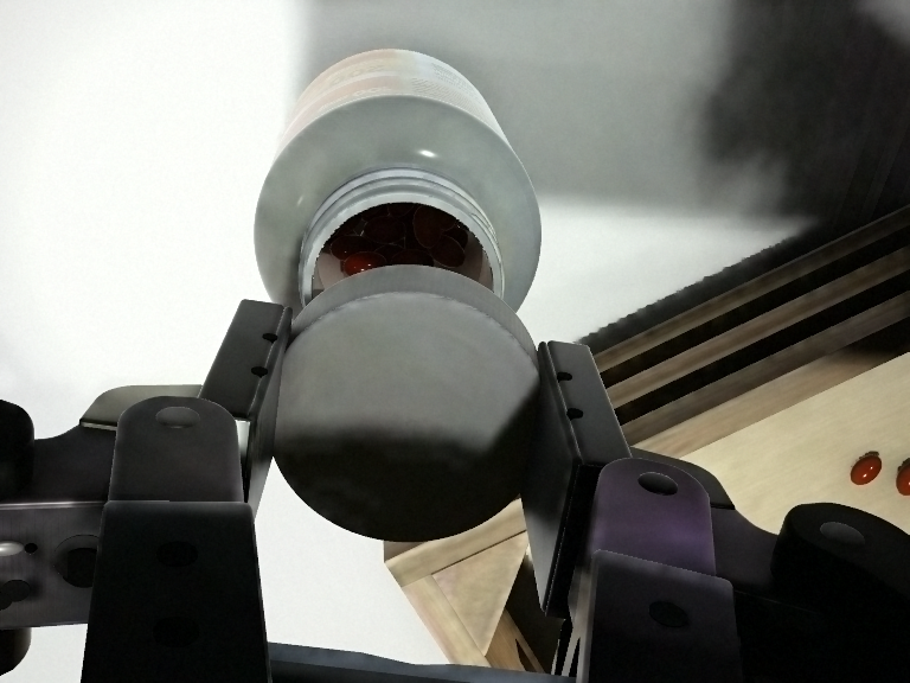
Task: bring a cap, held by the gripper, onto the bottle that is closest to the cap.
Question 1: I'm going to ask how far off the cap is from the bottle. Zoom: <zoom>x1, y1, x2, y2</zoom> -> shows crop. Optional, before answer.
<zoom>170, 110, 690, 630</zoom>
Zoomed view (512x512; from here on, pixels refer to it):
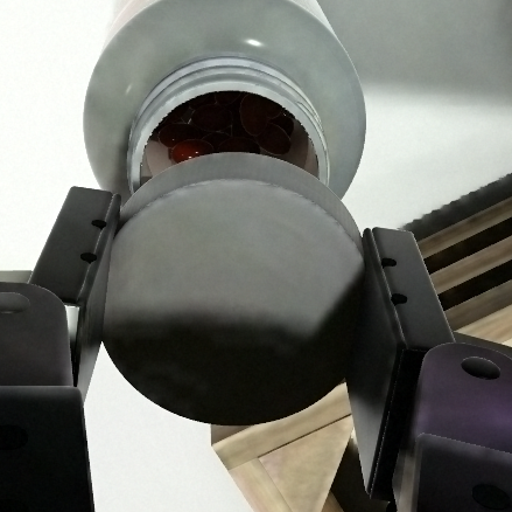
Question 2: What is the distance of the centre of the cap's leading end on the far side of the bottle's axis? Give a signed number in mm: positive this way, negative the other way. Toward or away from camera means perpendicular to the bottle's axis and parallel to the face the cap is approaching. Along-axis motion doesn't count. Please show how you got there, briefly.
Leading end at (235, 276), bottle at (229, 177)
Gap along the axis ≈ 28.1 mm
Pushed straight on, it lands at (230, 206)
Its miss has a component of 28.7 px away from the camera
Scale that way ≈ 5.31 px/mm
Offset = 28.7 / 5.31 = 5.4 mm
So: 5.4
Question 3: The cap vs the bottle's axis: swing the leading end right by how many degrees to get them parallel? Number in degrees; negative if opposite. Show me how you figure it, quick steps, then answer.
Leading end at (235, 276)
10 mm back along its center line: (234, 307)
If it were straight, that would be at (238, 308)
The difference has a component of 4.0 px left
At about 7.02 px/mm, that's 4.0 / 7.02 = 0.6 mm
Its back end leans asin(0.6 / 10) = 3° that way, so its leading end points right
So: -3
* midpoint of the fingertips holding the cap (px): (236, 269)
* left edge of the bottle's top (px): (129, 185)
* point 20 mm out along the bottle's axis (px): (233, 222)
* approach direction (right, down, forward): [-0.08, -0.40, 0.91]
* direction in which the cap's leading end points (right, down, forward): [-0.02, -0.40, 0.92]
